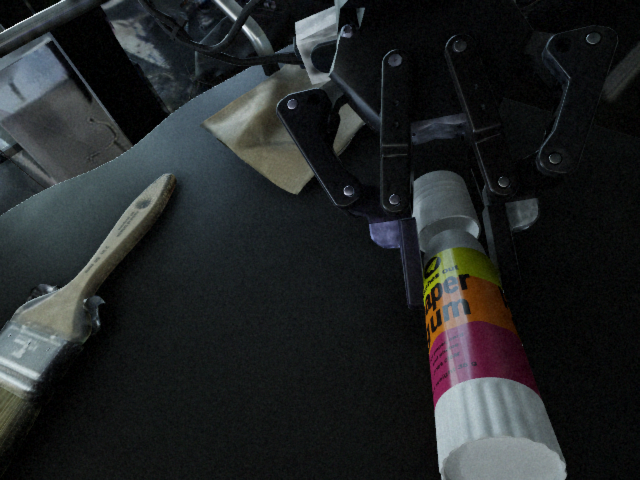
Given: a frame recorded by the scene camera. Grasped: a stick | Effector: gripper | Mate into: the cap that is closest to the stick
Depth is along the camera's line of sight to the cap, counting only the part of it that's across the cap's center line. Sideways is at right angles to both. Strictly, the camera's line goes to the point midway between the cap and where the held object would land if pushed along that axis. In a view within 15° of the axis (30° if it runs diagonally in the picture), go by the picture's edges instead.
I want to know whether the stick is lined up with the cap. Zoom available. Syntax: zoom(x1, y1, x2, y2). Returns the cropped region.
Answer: zoom(230, 130, 580, 480)
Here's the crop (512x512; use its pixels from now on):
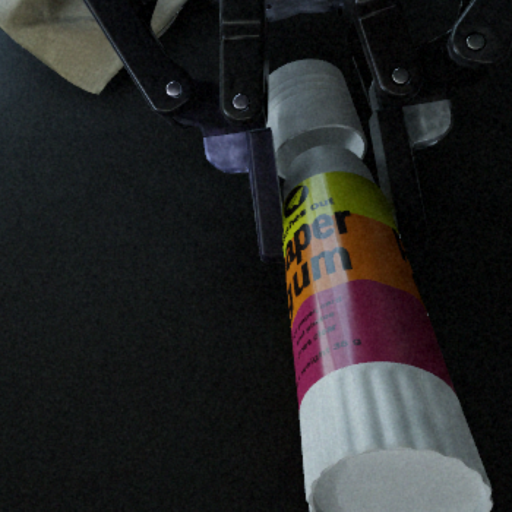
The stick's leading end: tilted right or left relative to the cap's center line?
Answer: right
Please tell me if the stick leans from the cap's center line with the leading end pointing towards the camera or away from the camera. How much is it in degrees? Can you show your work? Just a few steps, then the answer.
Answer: If it were straight, the stick would be seen about 55° from end-on
It's seen about 32° from end-on
Its back end leans 55 - 32 = 23° towards the camera, so its leading end points away from the camera
So: away, 23°
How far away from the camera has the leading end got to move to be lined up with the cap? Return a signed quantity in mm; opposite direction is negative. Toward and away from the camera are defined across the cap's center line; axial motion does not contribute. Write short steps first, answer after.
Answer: Leading end at (325, 178), cap at (319, 155)
Gap along the axis ≈ 9.6 mm
Pushed straight in, it lands at (318, 155)
Its miss has a component of 0.9 px towards the camera
Scale that way ≈ 1.86 px/mm
Offset = 0.9 / 1.86 = 0.5 mm
So: 0.5
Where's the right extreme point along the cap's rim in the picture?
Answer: (364, 143)
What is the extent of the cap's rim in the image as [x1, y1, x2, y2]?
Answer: [276, 126, 364, 181]
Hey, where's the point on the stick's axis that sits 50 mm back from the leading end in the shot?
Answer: (349, 284)
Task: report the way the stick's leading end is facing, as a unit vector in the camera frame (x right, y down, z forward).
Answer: [0.14, -0.50, 0.85]
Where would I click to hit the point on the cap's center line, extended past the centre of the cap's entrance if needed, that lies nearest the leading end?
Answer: (326, 179)
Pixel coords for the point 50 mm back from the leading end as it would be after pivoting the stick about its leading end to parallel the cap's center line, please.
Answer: (369, 328)
